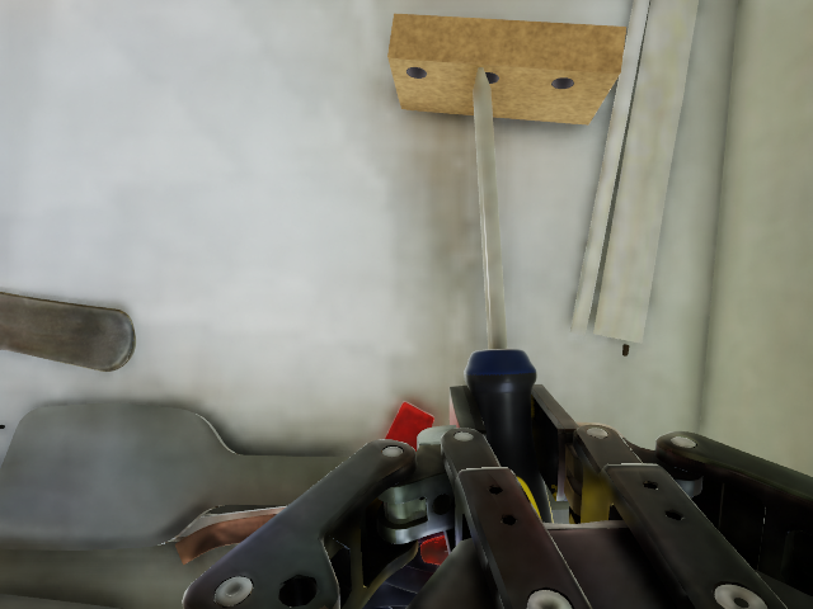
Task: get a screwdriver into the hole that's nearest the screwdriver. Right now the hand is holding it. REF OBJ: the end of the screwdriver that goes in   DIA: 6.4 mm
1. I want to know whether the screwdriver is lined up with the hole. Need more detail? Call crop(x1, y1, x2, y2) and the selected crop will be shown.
crop(390, 30, 550, 190)
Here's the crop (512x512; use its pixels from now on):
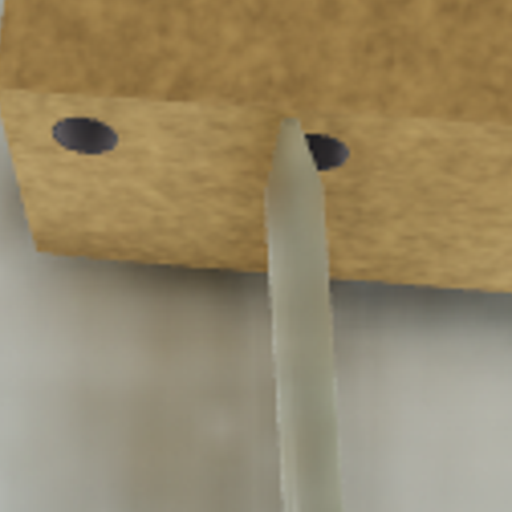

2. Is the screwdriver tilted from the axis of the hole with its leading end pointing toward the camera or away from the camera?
away

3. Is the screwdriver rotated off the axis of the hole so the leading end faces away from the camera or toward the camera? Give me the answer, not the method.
away

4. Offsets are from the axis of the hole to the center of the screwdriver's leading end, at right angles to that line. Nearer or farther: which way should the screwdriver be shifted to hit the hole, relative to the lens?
Farther

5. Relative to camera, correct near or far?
Far

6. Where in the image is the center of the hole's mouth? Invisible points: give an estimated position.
[314, 152]

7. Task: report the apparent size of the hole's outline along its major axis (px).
63 px

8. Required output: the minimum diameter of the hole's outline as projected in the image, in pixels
34 px

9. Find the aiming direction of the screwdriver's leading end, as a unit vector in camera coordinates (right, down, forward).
[-0.05, -0.99, 0.11]

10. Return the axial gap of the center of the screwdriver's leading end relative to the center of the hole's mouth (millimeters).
2 mm

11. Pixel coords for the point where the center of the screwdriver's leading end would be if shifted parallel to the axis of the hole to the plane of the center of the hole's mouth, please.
[291, 109]

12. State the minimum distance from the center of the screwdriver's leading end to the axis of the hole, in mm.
9 mm
